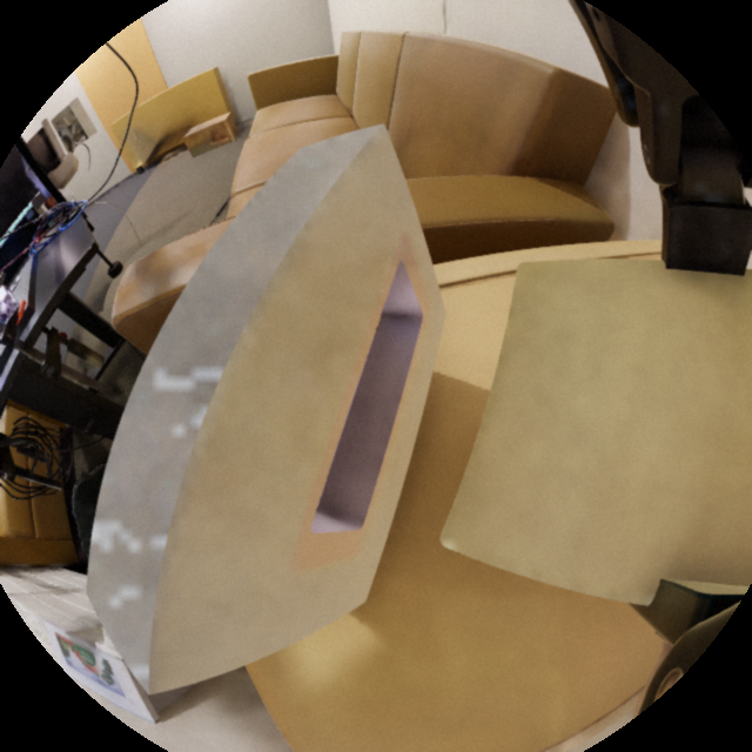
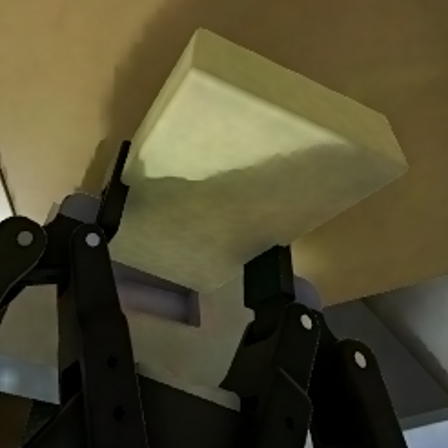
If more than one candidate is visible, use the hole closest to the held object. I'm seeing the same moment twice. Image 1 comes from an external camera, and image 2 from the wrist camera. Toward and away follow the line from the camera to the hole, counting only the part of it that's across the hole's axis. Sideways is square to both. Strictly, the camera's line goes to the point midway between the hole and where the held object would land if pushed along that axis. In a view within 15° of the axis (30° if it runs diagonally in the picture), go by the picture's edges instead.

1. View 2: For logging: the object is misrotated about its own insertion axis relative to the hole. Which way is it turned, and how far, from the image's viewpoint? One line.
clockwise 2 degrees
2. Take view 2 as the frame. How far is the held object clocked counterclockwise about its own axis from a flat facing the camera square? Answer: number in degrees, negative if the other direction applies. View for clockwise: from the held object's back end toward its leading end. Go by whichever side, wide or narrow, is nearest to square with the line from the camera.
31
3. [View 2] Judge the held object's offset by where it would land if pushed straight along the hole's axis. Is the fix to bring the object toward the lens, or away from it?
Away from the lens, 3.3 mm.
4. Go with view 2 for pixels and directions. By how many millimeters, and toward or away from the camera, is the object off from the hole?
3.3 mm toward the camera.
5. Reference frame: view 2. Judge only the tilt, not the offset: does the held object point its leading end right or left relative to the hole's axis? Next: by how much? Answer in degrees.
left, 10°
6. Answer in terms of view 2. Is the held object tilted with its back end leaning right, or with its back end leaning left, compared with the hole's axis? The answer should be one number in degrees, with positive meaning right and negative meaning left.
10
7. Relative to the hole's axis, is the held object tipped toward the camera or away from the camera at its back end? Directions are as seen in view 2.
toward
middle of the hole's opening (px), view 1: (381, 396)
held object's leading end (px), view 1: (504, 399)
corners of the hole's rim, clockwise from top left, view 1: (401, 256), (423, 315), (362, 529), (308, 533)
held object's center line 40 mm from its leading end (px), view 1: (676, 420)
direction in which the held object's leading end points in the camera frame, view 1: [-0.73, -0.08, 0.68]
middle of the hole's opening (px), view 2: (136, 285)
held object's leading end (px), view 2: (148, 249)
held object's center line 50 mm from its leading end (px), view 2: (195, 202)
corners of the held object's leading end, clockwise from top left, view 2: (92, 205), (209, 250), (207, 296), (77, 248)
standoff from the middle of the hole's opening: 30.9 mm
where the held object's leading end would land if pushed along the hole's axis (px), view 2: (130, 288)
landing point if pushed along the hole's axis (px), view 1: (382, 381)
